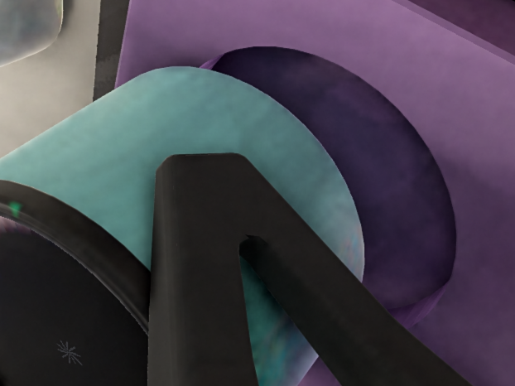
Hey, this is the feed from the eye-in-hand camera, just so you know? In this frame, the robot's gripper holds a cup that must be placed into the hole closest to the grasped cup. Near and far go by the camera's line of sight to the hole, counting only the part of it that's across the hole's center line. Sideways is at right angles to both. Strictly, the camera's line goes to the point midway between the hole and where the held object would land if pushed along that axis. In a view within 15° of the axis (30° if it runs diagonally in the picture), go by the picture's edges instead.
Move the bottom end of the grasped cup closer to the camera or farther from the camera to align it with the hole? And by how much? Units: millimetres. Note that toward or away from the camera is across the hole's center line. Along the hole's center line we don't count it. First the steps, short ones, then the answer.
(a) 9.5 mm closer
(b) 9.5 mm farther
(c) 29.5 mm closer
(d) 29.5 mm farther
Leading end at (223, 209), hole at (294, 203)
Gap along the axis ≈ 6.1 mm
Pushed straight in, it lands at (240, 194)
Its miss has a component of 33.6 px farther from the camera
Scale that way ≈ 3.53 px/mm
Offset = 33.6 / 3.53 = 9.5 mm
Final answer: a

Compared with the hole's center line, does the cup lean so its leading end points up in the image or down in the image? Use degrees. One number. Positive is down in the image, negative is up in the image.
-1

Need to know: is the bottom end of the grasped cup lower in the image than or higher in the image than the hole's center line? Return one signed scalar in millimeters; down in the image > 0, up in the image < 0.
-8.6

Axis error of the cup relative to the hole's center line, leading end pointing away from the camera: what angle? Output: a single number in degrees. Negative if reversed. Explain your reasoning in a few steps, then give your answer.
If it were straight, the cup would be seen about 48° from end-on
It's seen about 47° from end-on
Its rear end leans 48 - 47 = 1° closer to the camera, so its leading end points farther from the camera
Final answer: 1

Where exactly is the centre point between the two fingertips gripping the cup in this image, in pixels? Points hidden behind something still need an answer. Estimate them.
(113, 242)

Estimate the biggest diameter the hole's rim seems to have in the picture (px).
336

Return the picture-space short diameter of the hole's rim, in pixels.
244

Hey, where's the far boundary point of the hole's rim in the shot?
(215, 271)

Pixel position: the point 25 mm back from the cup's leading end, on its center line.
(146, 280)

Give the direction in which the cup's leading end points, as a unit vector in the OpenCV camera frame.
[0.52, -0.43, 0.73]

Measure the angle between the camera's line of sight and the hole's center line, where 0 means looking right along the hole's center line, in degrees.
44

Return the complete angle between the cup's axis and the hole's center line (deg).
1
